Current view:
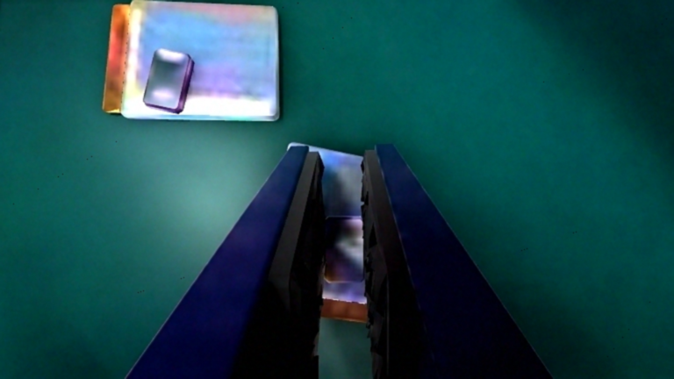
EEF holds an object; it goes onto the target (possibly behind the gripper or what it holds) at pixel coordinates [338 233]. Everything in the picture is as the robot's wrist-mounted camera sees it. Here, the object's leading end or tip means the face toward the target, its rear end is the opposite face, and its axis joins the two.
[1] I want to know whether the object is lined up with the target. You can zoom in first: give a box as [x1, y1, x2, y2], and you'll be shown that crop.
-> [170, 29, 520, 379]
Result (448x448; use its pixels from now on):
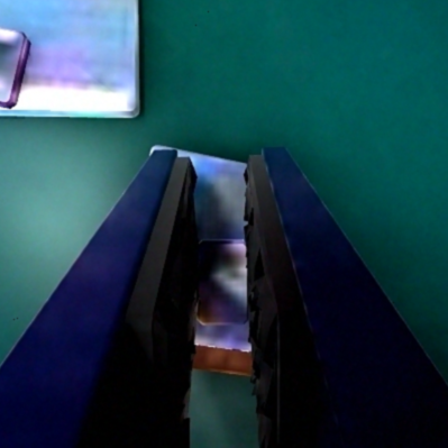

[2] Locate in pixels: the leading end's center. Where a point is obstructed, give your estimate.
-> (222, 280)

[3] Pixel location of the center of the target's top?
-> (215, 261)

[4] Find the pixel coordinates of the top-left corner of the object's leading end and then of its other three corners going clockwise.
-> (196, 239), (248, 239), (249, 321), (197, 321)

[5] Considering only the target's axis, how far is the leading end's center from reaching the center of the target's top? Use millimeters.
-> Can't tell exactly when looking along the axis: probably 4 to 15 mm. A look from the side would help.

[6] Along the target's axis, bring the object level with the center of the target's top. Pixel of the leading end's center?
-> (220, 278)

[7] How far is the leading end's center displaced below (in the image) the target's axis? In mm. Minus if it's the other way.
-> 3.1

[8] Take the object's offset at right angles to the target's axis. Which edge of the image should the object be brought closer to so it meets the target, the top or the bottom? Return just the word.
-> top
